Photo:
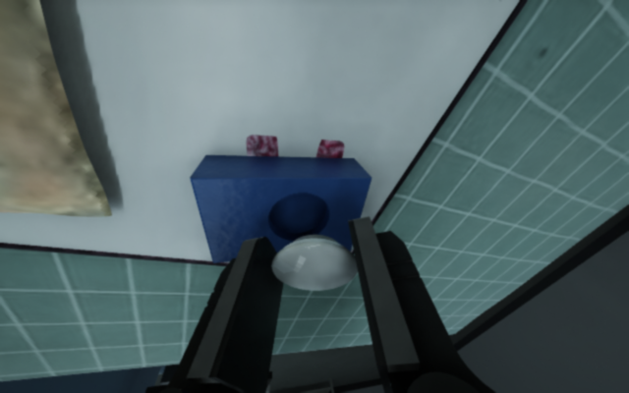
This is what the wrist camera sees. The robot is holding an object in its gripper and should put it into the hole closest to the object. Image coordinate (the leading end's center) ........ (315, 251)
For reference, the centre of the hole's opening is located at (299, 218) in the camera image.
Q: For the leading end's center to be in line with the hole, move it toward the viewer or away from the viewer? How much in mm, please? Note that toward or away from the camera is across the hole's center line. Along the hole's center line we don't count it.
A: Away, 13 mm
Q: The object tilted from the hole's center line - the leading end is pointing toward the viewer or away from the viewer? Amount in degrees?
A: Toward, 5°
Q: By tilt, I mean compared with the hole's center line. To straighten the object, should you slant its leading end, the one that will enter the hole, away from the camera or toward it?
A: away
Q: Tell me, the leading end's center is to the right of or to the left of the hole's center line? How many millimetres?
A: Right, 4 mm
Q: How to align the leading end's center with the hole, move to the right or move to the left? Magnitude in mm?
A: Left, 4 mm
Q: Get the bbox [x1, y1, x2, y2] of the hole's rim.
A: [268, 192, 329, 240]
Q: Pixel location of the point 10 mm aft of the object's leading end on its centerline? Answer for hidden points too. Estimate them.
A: (314, 277)
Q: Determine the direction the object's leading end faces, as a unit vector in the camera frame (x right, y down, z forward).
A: [0.01, -0.64, 0.77]
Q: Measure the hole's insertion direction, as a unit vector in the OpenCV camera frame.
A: [-0.19, -0.55, 0.82]
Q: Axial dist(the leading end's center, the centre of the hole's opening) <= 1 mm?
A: No
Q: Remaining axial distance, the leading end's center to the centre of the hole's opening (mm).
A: 35 mm
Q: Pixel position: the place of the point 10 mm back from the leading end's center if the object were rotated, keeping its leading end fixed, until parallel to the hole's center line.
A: (321, 274)
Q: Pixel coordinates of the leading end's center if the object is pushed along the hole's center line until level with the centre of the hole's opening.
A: (302, 198)
